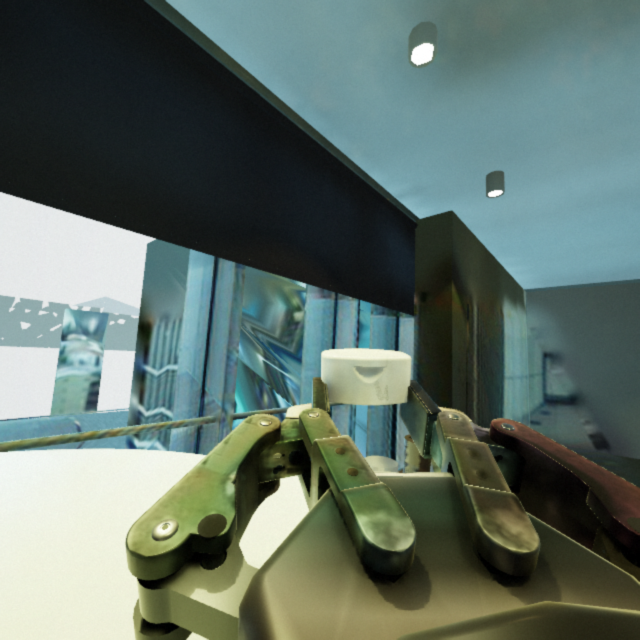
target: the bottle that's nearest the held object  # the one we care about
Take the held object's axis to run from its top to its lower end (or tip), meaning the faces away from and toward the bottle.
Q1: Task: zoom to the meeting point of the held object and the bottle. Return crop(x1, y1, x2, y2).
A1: crop(310, 320, 470, 480)
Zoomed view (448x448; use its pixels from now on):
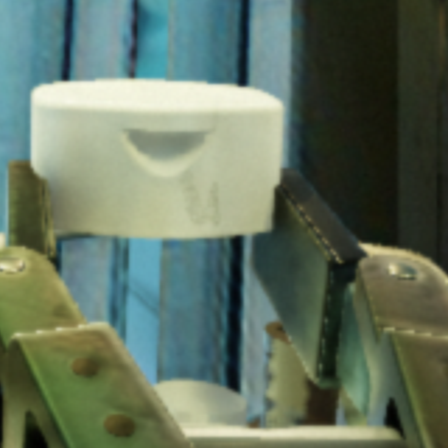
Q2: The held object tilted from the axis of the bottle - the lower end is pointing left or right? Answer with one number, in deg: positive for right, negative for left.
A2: -1
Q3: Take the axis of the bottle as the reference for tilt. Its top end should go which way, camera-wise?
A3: Away from the camera.
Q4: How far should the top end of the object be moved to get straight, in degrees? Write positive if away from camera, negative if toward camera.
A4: +10°
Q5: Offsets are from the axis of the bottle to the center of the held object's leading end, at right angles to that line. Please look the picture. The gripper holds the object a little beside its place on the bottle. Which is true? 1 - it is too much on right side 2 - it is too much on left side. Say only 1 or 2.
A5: 2
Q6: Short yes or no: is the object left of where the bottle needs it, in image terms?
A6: Yes
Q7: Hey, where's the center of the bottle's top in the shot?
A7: [197, 395]
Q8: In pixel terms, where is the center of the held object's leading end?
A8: [151, 213]
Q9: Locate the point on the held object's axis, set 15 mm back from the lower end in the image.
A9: [153, 135]
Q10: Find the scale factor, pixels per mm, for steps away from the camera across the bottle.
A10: 1.8
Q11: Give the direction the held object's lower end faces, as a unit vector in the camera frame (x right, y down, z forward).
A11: [-0.02, 1.00, 0.06]
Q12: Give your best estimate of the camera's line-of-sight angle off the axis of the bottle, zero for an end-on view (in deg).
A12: 73
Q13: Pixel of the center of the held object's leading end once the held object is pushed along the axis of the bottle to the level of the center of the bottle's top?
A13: [147, 391]
